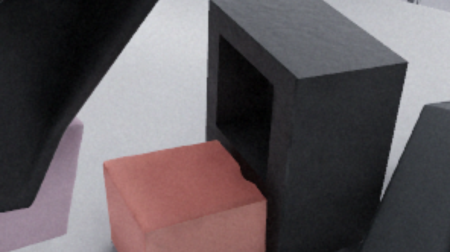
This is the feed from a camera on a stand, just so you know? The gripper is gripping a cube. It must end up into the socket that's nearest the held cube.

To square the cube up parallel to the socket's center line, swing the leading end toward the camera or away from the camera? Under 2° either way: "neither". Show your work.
If it were straight, the cube would be seen about 83° from end-on
It's seen about 67° from end-on
Its back end leans 83 - 67 = 16° toward the camera, so its leading end points away from the camera
Answer: toward

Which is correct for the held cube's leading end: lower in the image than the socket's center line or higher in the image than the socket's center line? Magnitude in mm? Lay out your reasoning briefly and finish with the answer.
Leading end at (39, 144), socket at (242, 107)
Gap along the axis ≈ 52.6 mm
Pushed straight in, it lands at (242, 108)
Its miss has a component of 0.8 px down in the image
Scale that way ≈ 3.13 px/mm
Offset = 0.8 / 3.13 = 0.3 mm
Answer: 0.3 mm lower

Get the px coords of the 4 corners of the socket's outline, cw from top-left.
(219, 32), (274, 85), (266, 184), (215, 125)

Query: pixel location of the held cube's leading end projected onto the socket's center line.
(39, 143)
